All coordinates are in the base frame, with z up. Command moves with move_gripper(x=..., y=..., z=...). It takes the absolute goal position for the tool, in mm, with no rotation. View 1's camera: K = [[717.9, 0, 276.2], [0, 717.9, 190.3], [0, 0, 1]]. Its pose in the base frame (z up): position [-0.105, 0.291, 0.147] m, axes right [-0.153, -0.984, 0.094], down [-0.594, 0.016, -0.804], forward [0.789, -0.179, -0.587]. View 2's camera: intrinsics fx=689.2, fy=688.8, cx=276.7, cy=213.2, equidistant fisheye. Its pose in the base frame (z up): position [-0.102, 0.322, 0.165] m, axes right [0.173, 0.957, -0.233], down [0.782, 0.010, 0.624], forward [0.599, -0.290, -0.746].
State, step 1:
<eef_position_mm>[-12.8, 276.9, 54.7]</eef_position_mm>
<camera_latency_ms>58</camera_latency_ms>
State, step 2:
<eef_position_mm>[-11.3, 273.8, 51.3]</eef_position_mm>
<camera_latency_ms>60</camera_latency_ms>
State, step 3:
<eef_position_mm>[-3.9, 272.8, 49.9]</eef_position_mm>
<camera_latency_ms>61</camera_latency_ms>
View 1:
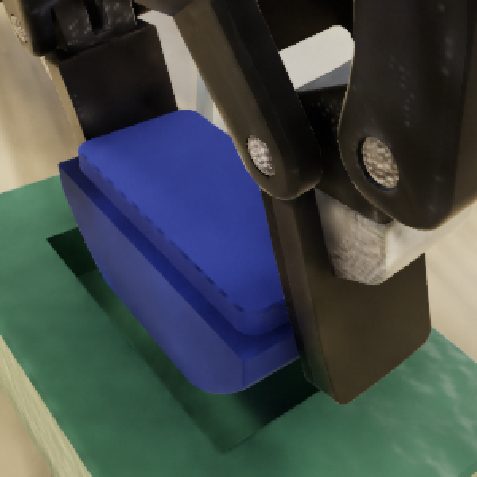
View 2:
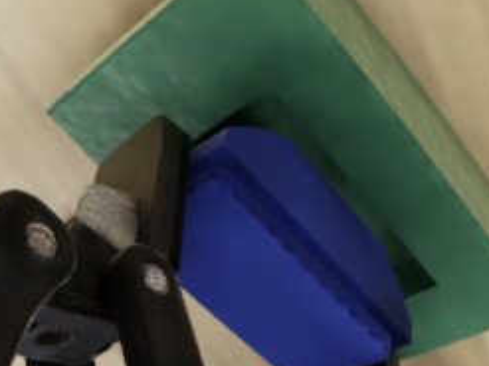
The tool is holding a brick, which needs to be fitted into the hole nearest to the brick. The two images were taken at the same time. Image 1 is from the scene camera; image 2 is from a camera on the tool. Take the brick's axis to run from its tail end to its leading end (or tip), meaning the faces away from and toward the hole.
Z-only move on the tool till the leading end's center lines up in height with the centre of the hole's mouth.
move_gripper(x=-3.9, y=272.8, z=45.1)
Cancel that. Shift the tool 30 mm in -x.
move_gripper(x=-33.9, y=272.8, z=49.9)
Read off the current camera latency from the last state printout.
61 ms
